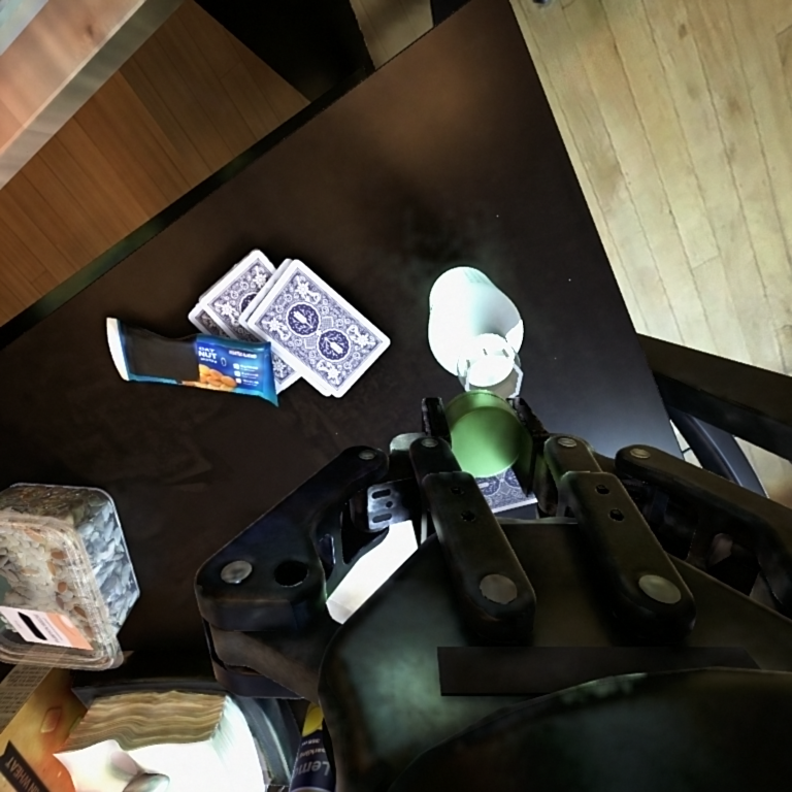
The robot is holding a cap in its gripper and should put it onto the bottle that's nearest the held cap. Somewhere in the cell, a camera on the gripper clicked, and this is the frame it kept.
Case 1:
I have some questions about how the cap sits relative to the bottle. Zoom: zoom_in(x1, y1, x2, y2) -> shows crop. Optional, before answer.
zoom_in(390, 310, 570, 490)
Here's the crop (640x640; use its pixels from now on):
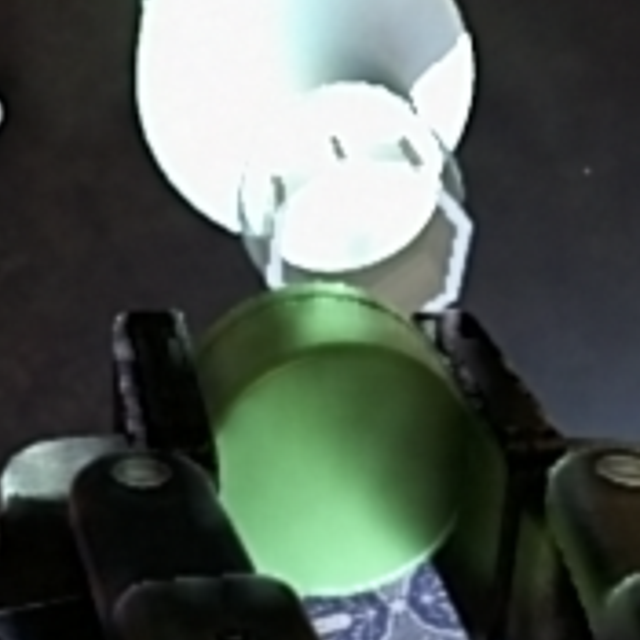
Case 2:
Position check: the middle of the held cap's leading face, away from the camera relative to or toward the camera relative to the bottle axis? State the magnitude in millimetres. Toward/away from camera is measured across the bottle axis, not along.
Away, 10 mm
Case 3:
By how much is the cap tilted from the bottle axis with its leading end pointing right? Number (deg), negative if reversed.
-4
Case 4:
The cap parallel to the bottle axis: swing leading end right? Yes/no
Yes
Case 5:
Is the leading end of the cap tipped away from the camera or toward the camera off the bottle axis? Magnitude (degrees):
Away, 1°
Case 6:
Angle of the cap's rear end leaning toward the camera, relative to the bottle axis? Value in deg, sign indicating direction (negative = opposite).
+1
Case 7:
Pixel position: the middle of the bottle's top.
(367, 252)
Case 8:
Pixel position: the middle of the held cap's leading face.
(306, 405)
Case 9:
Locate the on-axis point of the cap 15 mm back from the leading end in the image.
(333, 472)
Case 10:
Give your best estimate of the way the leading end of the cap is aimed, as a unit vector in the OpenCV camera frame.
[0.00, -0.37, 0.93]
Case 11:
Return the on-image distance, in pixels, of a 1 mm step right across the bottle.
9.5
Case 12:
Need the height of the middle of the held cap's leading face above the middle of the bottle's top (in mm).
12 mm
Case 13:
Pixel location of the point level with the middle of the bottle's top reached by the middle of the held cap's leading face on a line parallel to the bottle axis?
(295, 356)
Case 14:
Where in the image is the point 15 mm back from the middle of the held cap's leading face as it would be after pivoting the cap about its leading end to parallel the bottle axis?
(323, 478)
